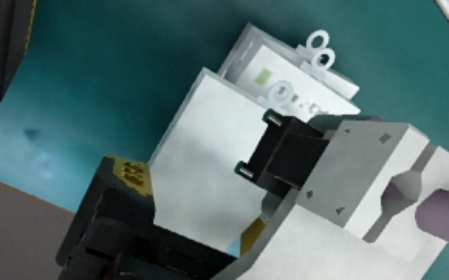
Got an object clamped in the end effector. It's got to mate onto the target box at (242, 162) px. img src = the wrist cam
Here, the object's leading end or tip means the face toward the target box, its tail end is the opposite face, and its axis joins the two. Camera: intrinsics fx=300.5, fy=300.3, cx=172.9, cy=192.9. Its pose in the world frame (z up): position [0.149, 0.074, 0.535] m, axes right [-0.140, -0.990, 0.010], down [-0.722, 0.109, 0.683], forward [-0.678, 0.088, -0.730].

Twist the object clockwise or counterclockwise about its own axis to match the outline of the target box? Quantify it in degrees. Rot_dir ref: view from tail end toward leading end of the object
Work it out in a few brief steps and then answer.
Across its leading end, its midline runs from [146, 164] to [248, 210]
Matched to the target box, that would run from [146, 164] to [247, 211]
So it's rolled about 1° counterclockwise
Answer: 1 deg clockwise
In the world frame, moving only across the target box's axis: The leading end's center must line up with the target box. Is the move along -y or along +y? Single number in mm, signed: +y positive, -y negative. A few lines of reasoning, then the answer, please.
Move right ≈ 31.3 mm, along [0.12, -0.99, 0.00]
Move to the far side ≈ 2.3 mm, along [-0.99, -0.12, 0.00]
y: 31.3 × -0.99 + 2.3 × -0.12 = -31.3 mm
Answer: -31.3
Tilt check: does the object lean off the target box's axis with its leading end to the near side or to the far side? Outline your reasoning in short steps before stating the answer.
If it were straight, the object would be seen about 43° from end-on
It's seen about 37° from end-on
Its tail end leans 43 - 37 = 6° to the near side, so its leading end points to the far side
Answer: far side
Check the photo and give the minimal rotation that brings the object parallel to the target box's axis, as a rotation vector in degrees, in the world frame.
[0, -6, 0]
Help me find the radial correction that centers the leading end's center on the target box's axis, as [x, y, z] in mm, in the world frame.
[1.4, -31.4, 0.0]
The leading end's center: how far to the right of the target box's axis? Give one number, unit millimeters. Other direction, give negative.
-31.3
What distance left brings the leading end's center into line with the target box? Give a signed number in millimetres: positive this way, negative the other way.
-31.3
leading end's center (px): [200, 189]
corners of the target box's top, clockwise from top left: [263, 43], [362, 110], [230, 232], [149, 202]
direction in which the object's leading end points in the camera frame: [0.00, -0.61, 0.79]
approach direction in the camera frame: [-0.01, -0.68, 0.73]
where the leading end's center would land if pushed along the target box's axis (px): [198, 168]
